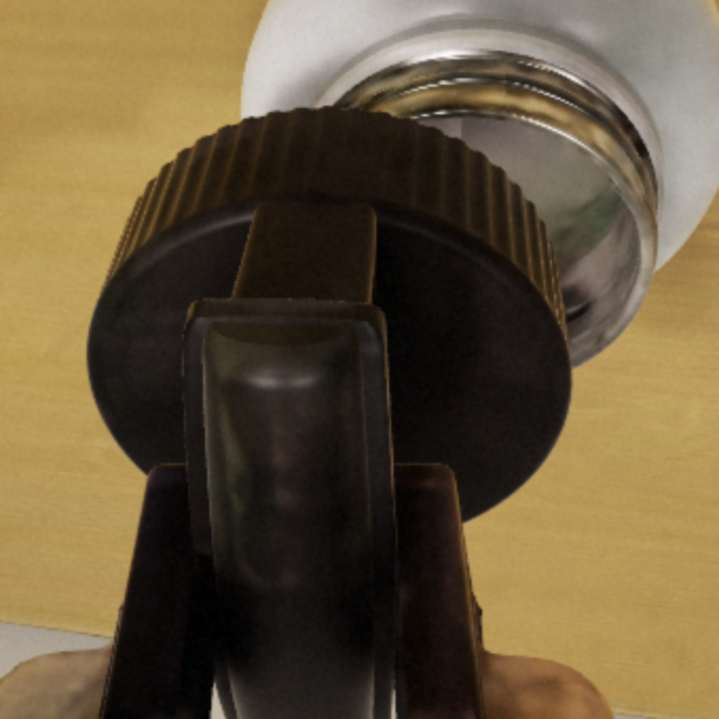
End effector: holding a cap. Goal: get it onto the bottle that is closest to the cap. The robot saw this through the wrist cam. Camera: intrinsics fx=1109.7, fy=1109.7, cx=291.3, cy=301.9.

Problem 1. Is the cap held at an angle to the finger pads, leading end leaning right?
Yes

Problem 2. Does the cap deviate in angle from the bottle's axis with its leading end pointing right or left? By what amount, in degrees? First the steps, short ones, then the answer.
Leading end at [335, 294]
50 mm back along its center line: [307, 559]
If it were straight, that would be at [271, 556]
The difference has a component of 36.1 px right
At about 8.22 px/mm, that's 36.1 / 8.22 = 4.4 mm
Its rear end leans asin(4.4 / 50) = 5° that way, so its leading end points left
Answer: 5° left

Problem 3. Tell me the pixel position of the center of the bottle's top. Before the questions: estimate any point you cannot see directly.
[465, 264]

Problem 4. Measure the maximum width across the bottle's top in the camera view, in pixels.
365

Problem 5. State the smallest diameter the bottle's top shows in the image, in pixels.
282

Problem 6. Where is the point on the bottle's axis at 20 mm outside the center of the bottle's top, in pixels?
[456, 347]

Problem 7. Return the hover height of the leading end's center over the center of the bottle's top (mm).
13.0

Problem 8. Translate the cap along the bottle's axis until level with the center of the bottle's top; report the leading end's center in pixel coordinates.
[347, 243]

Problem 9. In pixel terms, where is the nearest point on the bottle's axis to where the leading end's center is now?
[460, 316]
